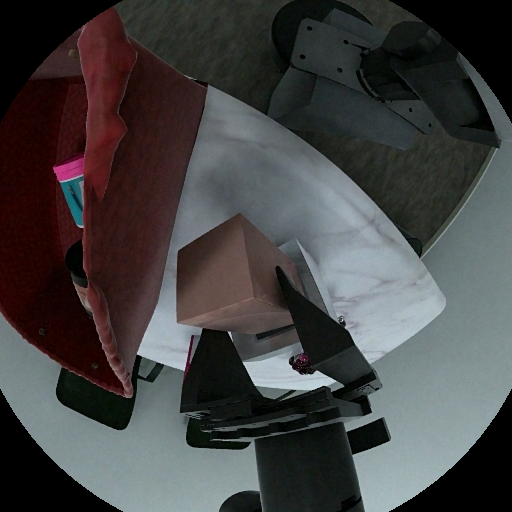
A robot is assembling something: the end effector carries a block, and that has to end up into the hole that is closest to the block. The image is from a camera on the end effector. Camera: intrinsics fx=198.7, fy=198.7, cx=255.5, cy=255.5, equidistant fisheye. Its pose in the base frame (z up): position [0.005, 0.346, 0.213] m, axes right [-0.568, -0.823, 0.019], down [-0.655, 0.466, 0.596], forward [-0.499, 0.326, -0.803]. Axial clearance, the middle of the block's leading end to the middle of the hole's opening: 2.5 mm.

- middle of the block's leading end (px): (275, 300)
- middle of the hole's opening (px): (275, 303)
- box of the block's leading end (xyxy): [246, 264, 310, 334]
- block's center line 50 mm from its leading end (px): (248, 288)
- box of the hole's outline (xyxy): [245, 265, 313, 340]
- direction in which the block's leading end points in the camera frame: [0.51, 0.37, 0.77]
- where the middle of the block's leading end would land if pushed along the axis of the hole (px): (276, 300)
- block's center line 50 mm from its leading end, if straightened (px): (247, 286)

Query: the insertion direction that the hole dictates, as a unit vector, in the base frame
[-0.93, 0.00, -0.36]

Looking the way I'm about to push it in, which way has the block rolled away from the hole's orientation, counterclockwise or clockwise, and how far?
Clockwise, 6°.

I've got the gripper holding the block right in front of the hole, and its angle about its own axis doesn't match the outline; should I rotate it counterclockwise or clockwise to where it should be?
Rotate it 6° counterclockwise.

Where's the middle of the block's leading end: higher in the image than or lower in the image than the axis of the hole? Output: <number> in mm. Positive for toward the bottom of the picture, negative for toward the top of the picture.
-2.9

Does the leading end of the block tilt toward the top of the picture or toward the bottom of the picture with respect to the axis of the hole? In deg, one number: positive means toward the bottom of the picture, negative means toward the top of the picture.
-1

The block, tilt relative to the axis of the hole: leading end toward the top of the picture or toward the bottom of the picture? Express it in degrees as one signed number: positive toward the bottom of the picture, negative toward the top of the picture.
-1

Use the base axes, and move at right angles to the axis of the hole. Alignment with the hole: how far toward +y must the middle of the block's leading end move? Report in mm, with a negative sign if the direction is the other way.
1.8
